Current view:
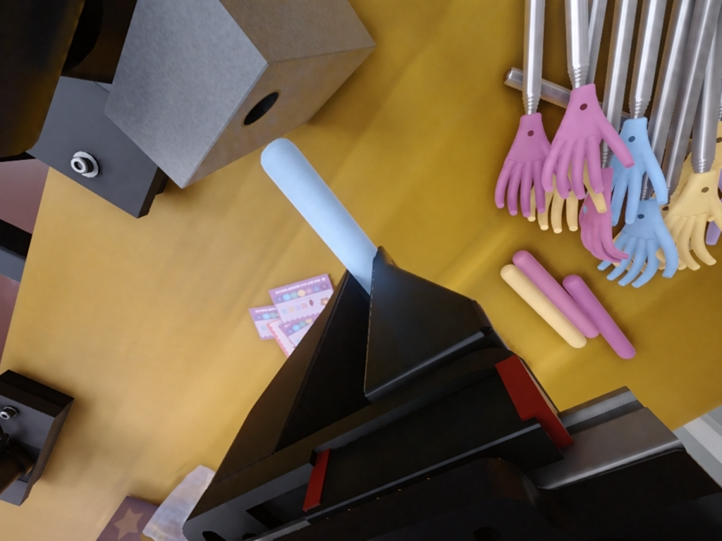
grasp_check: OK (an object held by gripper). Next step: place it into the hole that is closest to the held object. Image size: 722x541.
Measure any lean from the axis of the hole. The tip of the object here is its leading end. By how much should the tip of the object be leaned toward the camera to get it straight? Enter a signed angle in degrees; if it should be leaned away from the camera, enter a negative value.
3.2°

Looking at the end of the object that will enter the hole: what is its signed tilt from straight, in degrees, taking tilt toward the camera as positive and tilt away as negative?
-3.2°

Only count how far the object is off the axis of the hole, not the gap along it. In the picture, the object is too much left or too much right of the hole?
Too much left

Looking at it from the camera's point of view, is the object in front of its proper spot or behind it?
front

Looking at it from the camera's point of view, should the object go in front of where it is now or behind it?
behind

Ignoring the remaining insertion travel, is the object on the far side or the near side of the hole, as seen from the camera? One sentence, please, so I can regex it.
It is on the near side.
